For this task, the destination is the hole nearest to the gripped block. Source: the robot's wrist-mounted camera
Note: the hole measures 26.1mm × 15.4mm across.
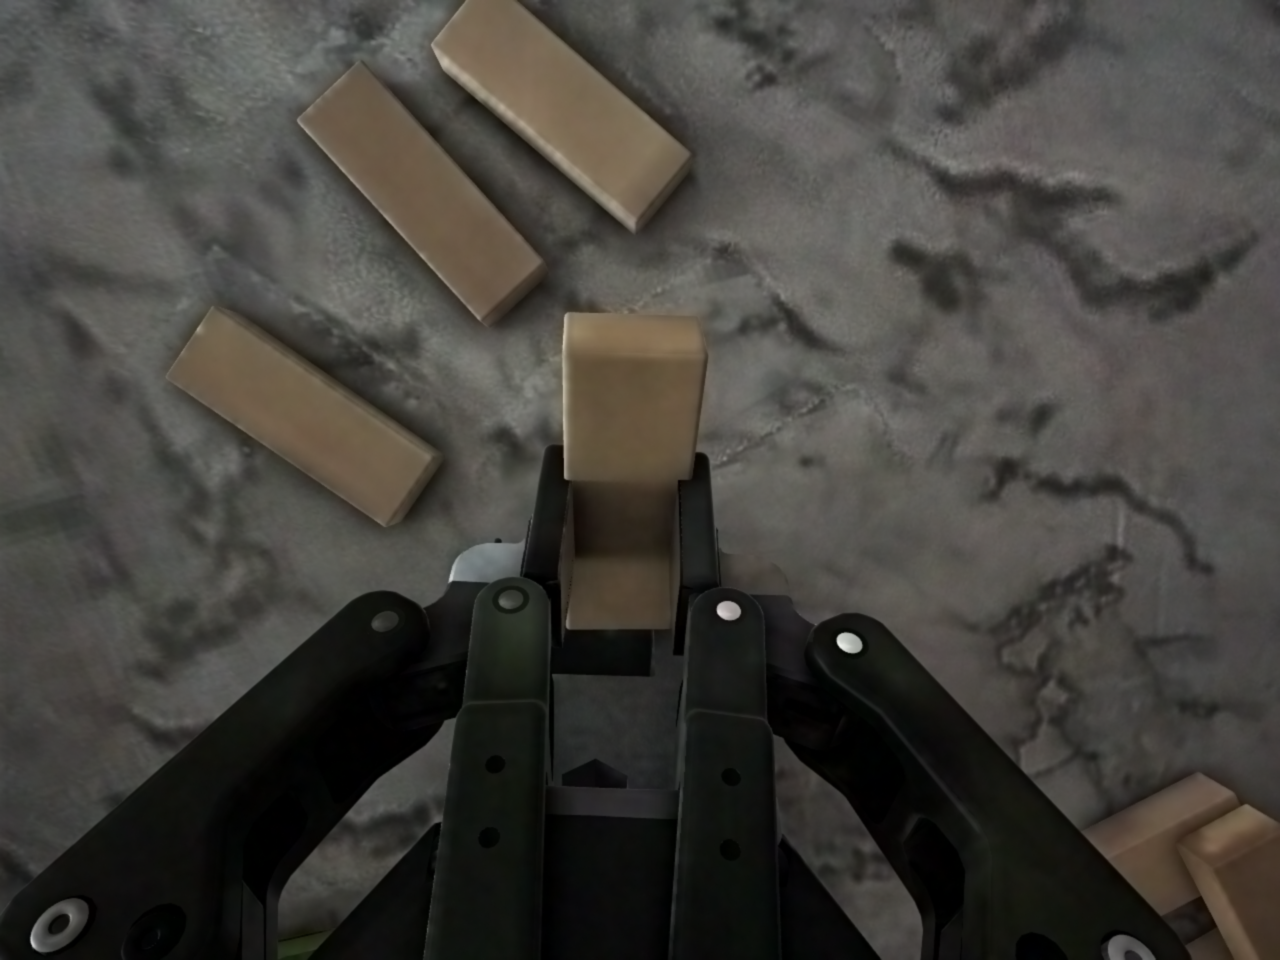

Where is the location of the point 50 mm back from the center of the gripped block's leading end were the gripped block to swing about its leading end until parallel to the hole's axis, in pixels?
(627, 430)
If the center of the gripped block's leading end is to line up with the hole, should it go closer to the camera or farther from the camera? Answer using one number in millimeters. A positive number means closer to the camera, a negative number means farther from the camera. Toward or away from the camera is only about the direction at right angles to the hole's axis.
7.1
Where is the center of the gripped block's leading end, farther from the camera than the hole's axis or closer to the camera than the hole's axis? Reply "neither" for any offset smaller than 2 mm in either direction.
farther
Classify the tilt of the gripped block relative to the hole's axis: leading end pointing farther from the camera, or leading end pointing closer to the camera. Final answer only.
farther
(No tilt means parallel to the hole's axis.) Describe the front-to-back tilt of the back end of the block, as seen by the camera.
Leaning toward the camera
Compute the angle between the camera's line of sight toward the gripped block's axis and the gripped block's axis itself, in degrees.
40°
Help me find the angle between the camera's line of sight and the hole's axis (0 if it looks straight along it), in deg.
42°
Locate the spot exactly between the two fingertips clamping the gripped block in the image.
(624, 481)
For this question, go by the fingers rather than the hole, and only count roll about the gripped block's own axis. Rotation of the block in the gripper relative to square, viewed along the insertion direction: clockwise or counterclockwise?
Counterclockwise
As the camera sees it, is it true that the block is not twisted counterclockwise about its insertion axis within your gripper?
No
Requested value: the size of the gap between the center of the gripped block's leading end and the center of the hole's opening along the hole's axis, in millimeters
7.6 mm
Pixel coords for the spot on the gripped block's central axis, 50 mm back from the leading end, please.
(628, 444)
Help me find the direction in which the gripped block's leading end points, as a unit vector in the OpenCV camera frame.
[-0.06, 0.76, 0.65]
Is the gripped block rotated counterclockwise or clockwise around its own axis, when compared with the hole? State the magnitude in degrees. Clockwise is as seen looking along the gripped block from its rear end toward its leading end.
counterclockwise, 3°
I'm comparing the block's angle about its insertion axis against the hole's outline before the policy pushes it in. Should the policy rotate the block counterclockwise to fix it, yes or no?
No.
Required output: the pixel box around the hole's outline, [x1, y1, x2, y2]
[543, 625, 655, 676]
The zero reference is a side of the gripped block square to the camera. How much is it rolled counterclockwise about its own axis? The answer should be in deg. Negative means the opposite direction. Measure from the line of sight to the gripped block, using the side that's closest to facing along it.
4
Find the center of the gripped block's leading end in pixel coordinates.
(618, 607)
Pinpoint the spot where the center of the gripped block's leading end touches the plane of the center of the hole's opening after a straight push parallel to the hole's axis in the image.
(617, 629)
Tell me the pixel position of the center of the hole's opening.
(600, 650)
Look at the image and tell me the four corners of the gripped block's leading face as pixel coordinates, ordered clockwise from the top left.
(567, 584), (667, 584), (672, 630), (566, 631)
